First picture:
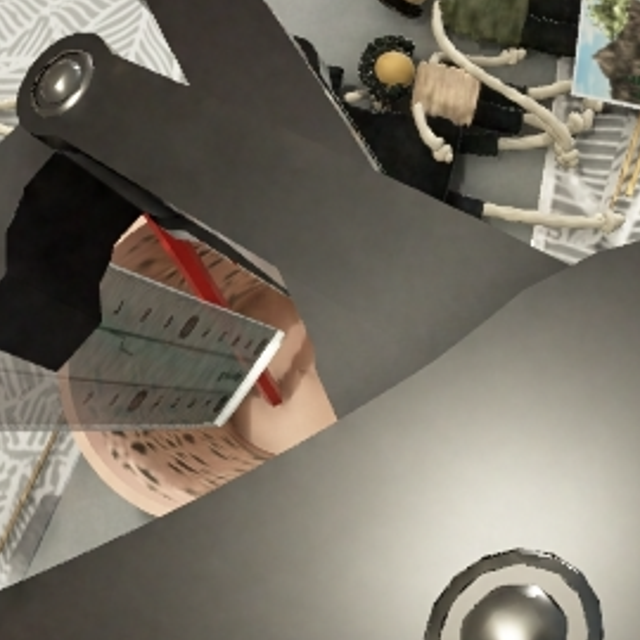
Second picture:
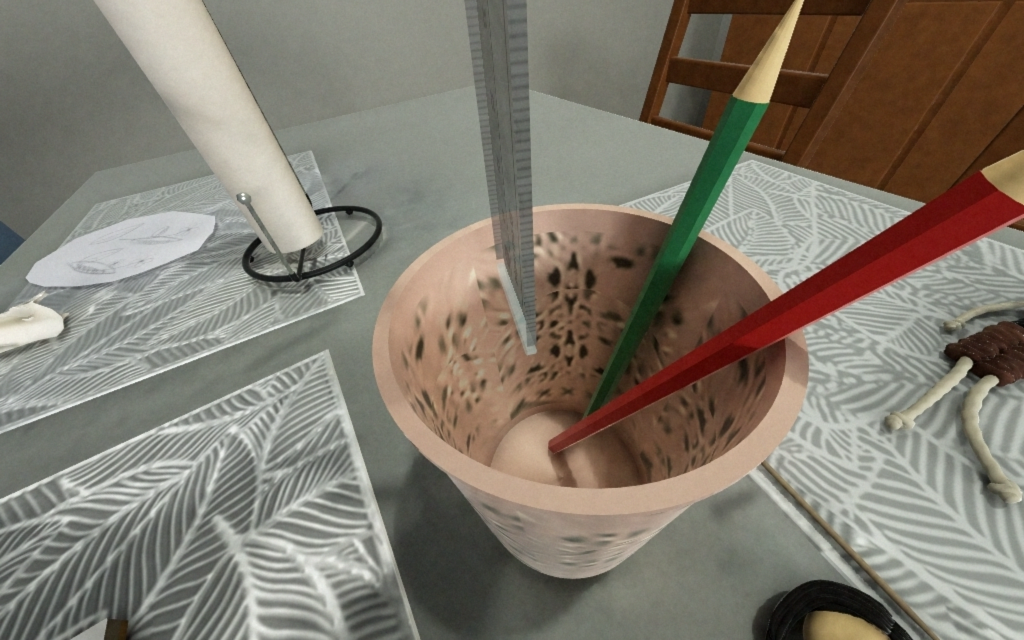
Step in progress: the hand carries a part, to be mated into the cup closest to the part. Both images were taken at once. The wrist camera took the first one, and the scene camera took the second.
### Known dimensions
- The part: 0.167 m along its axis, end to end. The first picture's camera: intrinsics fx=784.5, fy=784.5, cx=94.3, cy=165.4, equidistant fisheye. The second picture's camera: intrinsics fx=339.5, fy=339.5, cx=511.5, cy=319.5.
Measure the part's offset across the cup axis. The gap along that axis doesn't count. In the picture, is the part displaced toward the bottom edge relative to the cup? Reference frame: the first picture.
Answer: Yes
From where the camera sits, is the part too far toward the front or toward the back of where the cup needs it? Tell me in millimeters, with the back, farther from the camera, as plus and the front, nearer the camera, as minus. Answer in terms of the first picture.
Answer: -13 mm
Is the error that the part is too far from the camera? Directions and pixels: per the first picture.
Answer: No
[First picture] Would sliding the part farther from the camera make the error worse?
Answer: No
